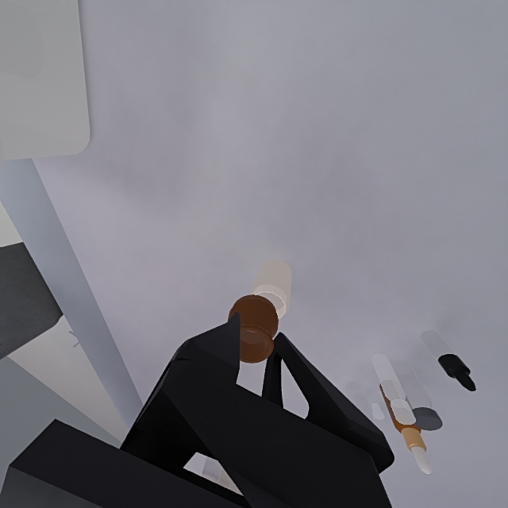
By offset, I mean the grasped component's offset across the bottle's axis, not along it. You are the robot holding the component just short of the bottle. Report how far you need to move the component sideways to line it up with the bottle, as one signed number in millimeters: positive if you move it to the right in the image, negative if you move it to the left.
+9.7 mm
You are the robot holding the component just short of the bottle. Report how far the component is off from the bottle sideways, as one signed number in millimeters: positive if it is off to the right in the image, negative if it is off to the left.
-9.7 mm
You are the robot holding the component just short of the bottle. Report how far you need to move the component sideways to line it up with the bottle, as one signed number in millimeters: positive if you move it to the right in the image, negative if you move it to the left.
+9.7 mm
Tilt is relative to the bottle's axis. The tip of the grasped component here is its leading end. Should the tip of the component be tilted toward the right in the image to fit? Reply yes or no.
yes
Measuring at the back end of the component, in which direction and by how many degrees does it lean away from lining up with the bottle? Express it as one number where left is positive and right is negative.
-6°
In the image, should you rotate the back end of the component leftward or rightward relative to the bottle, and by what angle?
Leftward, 6°
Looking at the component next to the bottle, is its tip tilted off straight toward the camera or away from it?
Its tip is tilted off away from the camera.
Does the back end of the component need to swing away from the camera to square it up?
Yes
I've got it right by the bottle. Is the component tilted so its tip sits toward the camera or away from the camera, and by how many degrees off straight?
Tip away from the camera, 5°
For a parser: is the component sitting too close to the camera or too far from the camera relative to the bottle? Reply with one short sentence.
It is too close to the camera.
